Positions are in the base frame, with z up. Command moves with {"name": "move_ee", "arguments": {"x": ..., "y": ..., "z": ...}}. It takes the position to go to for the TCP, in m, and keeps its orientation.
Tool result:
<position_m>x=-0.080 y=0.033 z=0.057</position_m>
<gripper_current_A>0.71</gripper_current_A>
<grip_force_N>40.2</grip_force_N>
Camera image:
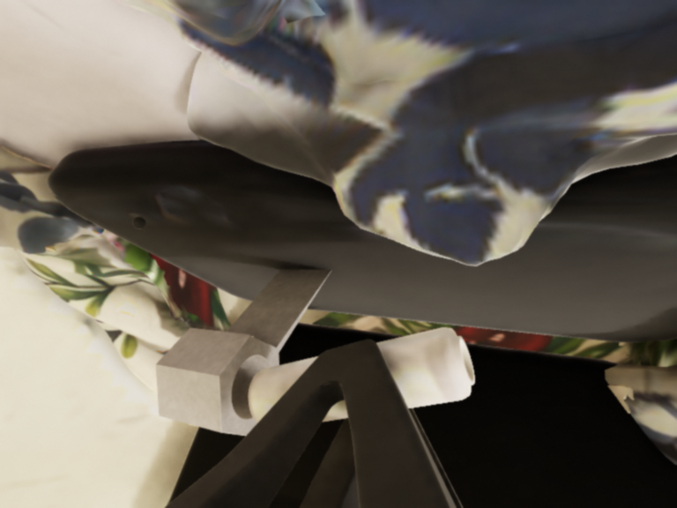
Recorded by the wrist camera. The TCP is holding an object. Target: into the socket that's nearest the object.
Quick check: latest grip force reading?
40.2 N
